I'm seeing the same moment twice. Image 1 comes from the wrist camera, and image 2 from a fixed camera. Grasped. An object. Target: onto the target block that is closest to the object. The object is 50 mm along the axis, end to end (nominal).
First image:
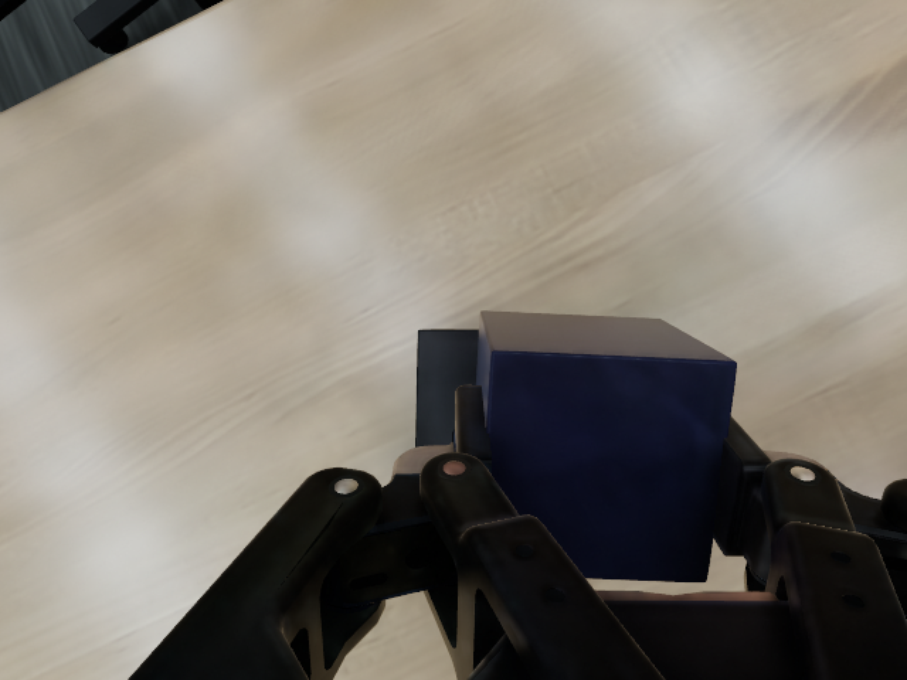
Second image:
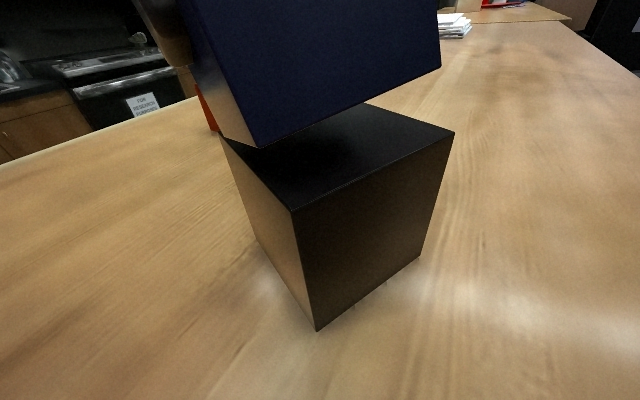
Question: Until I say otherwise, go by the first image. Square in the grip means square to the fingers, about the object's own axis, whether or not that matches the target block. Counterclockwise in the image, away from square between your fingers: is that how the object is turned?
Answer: No

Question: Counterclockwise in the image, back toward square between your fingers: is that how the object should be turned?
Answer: Yes

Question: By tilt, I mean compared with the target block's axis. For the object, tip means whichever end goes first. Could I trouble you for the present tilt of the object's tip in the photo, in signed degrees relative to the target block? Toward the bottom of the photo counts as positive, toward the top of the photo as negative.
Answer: -18°

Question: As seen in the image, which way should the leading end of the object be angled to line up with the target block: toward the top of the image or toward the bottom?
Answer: bottom

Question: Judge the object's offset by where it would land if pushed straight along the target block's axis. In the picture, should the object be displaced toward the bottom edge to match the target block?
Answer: Yes

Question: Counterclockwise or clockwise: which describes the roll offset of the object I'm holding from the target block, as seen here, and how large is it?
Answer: Clockwise, 3°.

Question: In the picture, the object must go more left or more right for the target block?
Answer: More left

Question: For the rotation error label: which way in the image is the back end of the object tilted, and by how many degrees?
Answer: Right, 5°

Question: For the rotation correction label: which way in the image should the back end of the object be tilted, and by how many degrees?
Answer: Left, 5°

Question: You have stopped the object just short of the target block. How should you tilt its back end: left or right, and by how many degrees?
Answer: Left, 5°
